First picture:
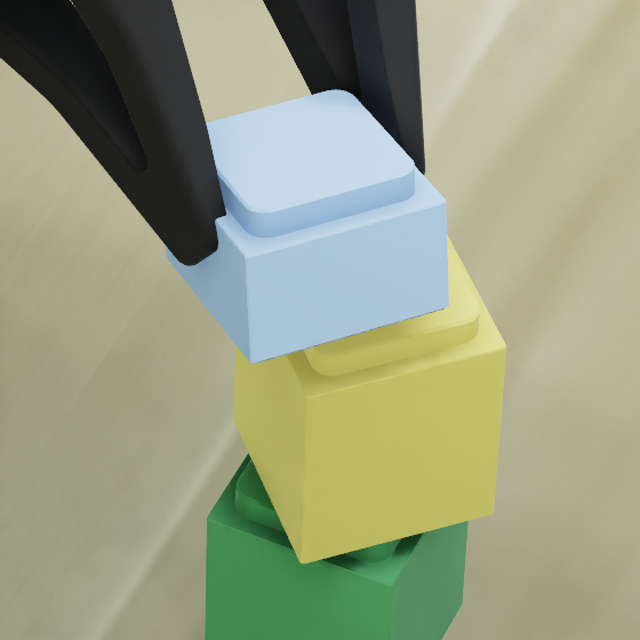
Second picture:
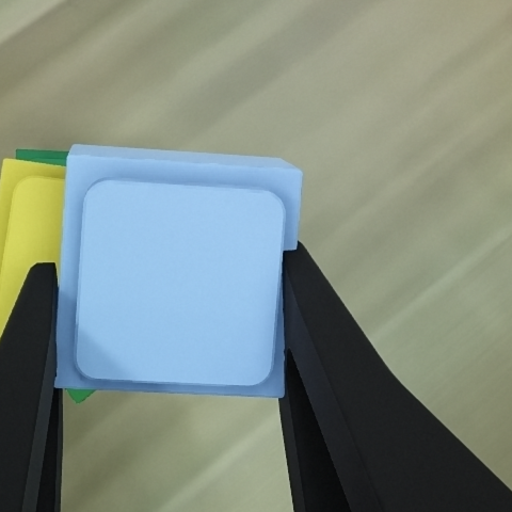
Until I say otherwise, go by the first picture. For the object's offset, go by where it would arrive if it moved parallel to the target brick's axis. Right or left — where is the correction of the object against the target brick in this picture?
Right
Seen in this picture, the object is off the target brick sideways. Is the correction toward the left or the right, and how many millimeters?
Toward the right, 9.7 mm
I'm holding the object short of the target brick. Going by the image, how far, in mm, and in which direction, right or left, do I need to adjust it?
9.7 mm, right
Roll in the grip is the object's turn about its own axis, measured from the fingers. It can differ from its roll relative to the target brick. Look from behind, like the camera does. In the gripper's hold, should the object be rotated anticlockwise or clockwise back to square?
It should be rotated anticlockwise by 5.9 degrees.
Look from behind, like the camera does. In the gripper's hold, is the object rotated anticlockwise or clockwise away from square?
It's rotated clockwise by 5.9 degrees.
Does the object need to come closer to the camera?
No.
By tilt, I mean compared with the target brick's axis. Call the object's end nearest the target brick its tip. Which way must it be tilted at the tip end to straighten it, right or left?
left
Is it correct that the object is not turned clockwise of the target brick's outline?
Yes
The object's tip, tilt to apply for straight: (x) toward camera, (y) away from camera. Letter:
y
